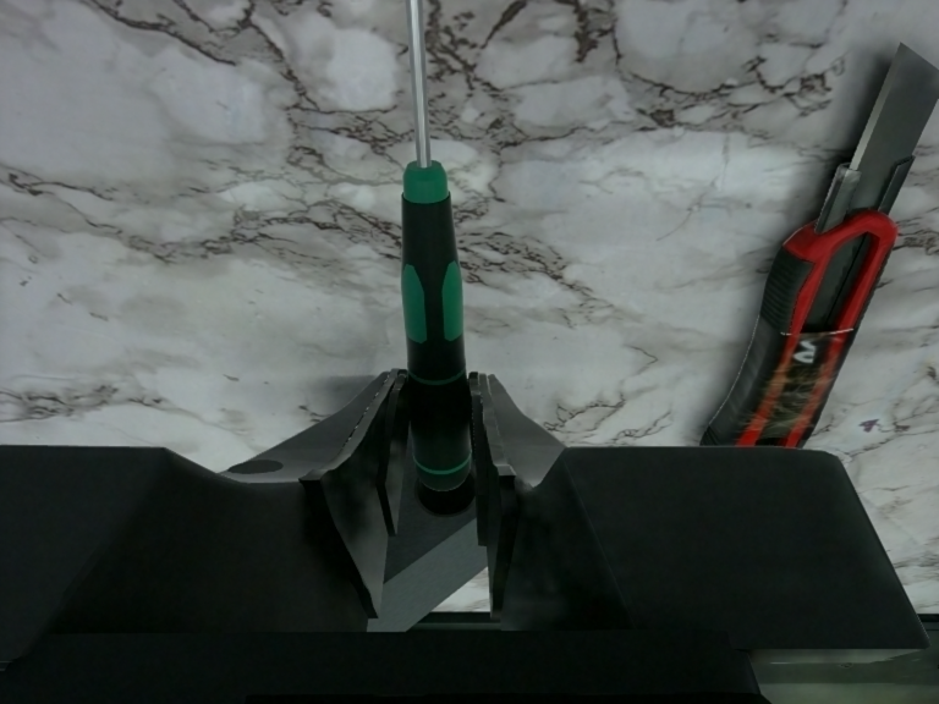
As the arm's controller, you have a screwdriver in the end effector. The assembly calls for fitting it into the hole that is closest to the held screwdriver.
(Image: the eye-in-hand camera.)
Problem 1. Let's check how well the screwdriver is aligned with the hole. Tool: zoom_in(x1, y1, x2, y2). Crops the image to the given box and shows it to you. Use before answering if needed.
zoom_in(360, 300, 610, 550)
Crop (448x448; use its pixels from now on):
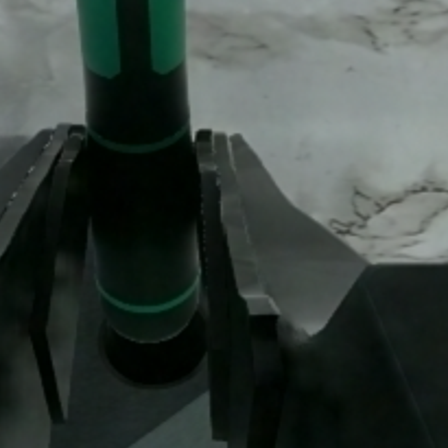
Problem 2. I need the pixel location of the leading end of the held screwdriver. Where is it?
[150, 308]
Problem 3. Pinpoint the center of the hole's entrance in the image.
[156, 337]
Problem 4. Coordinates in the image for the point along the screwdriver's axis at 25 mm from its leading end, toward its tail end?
[144, 218]
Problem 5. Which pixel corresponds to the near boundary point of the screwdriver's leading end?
[152, 346]
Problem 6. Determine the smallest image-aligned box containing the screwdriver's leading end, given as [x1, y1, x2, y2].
[105, 273, 194, 346]
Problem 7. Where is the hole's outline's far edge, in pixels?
[152, 294]
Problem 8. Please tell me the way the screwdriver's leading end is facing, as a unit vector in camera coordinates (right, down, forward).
[0.01, 0.77, 0.64]
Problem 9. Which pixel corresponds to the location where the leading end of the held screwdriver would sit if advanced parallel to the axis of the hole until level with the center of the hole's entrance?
[151, 329]
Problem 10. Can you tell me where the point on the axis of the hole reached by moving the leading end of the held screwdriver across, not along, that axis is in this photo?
[154, 317]
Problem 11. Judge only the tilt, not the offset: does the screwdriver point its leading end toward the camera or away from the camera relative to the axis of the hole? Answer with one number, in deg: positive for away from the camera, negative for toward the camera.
-1
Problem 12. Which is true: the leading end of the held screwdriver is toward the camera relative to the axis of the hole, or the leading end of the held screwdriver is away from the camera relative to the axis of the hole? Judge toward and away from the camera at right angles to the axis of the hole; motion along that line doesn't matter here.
away
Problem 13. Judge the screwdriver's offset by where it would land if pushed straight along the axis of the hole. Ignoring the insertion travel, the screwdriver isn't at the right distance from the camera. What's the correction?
Bring it closer to the camera.
